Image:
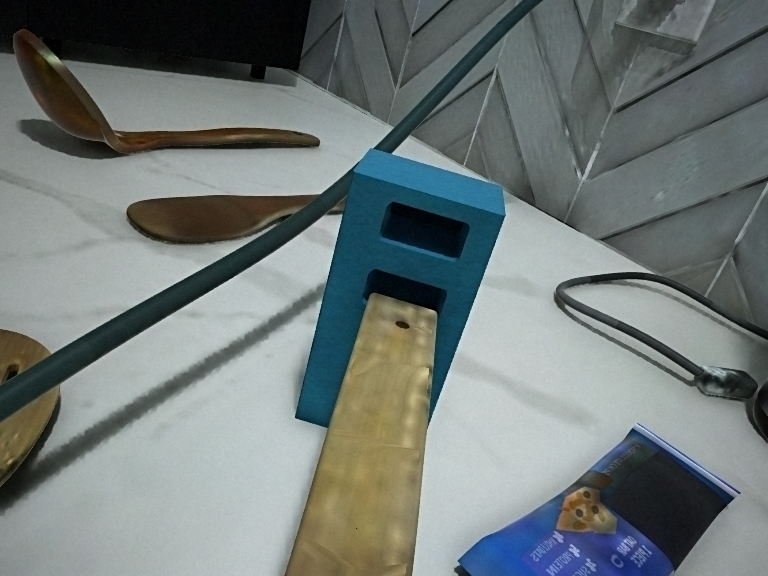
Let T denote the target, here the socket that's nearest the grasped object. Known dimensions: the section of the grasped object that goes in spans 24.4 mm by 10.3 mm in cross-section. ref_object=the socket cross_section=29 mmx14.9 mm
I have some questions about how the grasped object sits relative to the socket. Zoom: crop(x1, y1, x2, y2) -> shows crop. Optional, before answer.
crop(270, 180, 550, 460)
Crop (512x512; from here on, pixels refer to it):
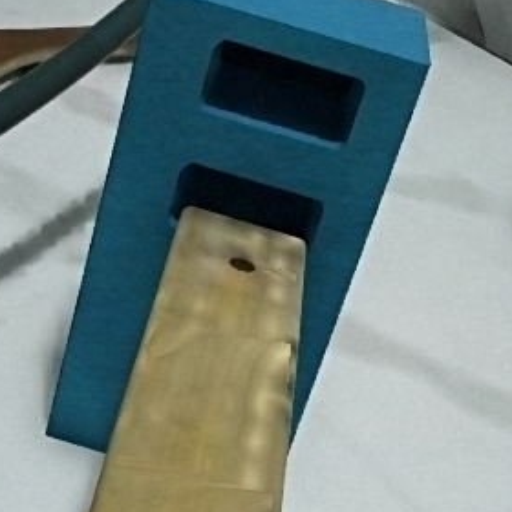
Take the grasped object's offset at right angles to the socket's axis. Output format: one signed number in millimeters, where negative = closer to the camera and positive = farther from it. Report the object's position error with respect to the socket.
2.2
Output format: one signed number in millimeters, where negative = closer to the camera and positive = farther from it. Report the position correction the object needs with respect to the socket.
-2.2
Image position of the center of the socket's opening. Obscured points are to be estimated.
[244, 214]
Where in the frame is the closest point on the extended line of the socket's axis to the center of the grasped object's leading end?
[240, 230]
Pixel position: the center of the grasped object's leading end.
[239, 241]
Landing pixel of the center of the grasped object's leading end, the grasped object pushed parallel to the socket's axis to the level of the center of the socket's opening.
[243, 224]
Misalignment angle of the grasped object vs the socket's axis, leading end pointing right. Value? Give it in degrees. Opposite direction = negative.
-1
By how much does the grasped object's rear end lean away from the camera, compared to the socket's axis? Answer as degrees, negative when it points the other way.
-2
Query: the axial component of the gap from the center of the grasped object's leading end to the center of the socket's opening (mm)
7.3
